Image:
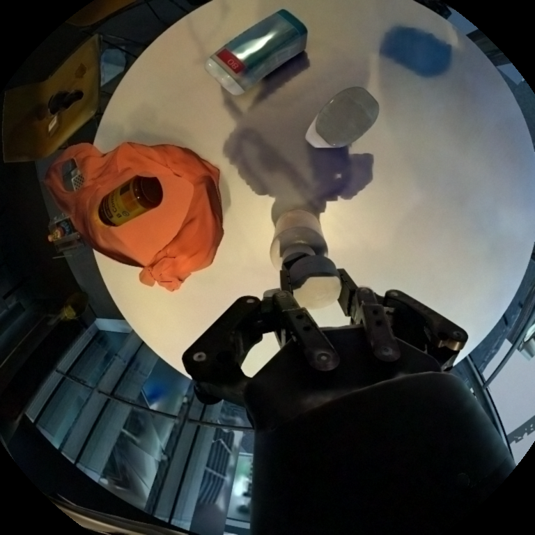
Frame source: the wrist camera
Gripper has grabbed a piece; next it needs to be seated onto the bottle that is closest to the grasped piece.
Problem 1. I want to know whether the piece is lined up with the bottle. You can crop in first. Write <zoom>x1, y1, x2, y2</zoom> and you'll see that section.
<zoom>260, 210, 360, 310</zoom>
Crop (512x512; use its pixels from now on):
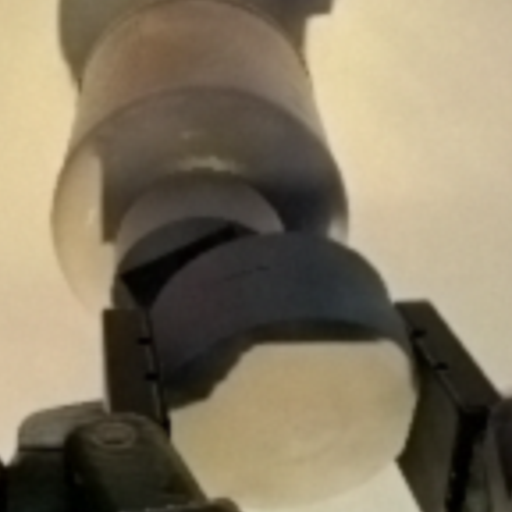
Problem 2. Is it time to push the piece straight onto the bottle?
No. Tilt the piece's tail end 4 deg to the left and 10 deg nearer to the camera, pivoting on its leading end. Move the piece 10 mm to the left and 5 mm further from the camera. Then guide it straight on.
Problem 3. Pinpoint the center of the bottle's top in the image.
[202, 298]
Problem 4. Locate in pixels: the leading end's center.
[269, 332]
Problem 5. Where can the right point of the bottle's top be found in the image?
[295, 291]
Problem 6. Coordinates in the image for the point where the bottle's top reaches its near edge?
[194, 216]
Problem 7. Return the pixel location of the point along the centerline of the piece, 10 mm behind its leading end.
[279, 378]
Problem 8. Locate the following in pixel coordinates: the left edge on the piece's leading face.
[145, 347]
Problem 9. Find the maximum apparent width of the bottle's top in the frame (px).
185 px
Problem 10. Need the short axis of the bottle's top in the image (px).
158 px
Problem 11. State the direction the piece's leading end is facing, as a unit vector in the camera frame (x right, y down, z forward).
[0.01, -0.64, 0.77]
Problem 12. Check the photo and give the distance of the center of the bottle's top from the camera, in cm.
19.0 cm
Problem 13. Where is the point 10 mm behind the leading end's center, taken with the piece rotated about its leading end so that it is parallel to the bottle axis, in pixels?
[274, 370]
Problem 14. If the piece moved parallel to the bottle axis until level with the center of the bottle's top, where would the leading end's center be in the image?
[262, 271]
